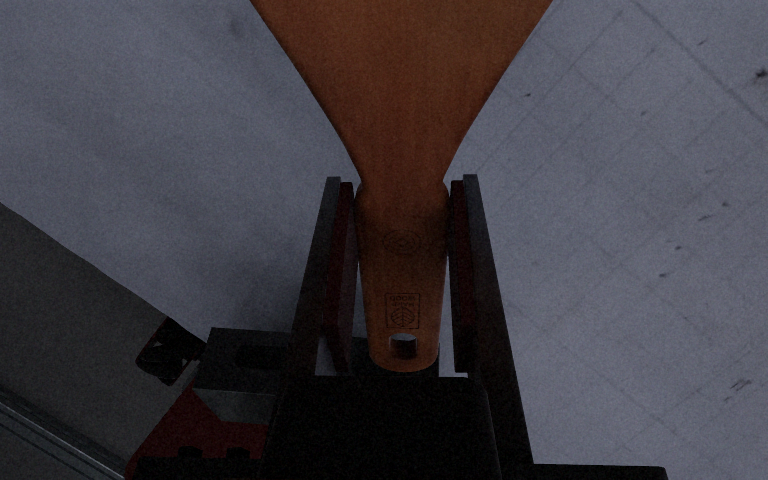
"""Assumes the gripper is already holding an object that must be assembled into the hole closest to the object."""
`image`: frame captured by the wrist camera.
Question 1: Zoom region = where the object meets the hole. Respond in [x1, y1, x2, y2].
[290, 170, 530, 410]
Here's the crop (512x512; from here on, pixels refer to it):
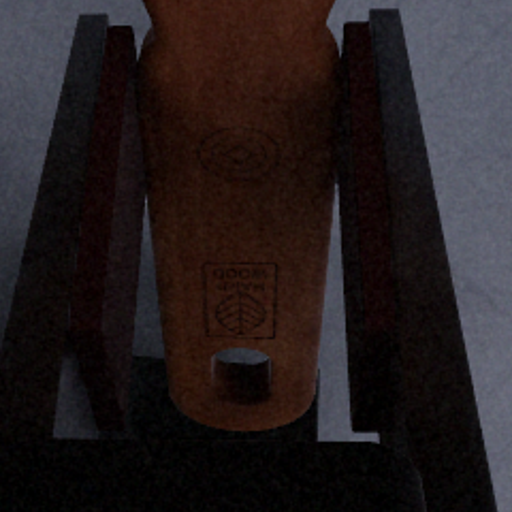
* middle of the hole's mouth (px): (203, 418)
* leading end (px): (242, 415)
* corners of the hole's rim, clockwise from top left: (135, 388), (277, 398), (275, 449), (128, 438)
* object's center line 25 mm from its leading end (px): (241, 344)
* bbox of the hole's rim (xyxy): [128, 388, 277, 449]
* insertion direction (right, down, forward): [0.04, 0.59, 0.81]
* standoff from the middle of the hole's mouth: 2 mm
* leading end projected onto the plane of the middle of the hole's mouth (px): (242, 418)
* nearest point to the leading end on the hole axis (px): (203, 414)

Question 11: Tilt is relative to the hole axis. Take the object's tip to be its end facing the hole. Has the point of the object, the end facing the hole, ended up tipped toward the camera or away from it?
Toward the camera

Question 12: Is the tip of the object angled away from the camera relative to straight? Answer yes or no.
no

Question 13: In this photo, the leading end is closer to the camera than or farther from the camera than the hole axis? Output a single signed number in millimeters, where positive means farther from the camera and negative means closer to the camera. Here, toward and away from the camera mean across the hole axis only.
0

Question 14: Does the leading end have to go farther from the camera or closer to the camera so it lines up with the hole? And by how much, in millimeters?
0 mm

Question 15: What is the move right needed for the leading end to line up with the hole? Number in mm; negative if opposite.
-7

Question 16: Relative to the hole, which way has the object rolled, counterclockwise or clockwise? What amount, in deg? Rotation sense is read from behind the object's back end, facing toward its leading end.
3° counterclockwise

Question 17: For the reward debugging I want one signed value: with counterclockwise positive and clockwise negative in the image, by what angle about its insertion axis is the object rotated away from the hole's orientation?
3°
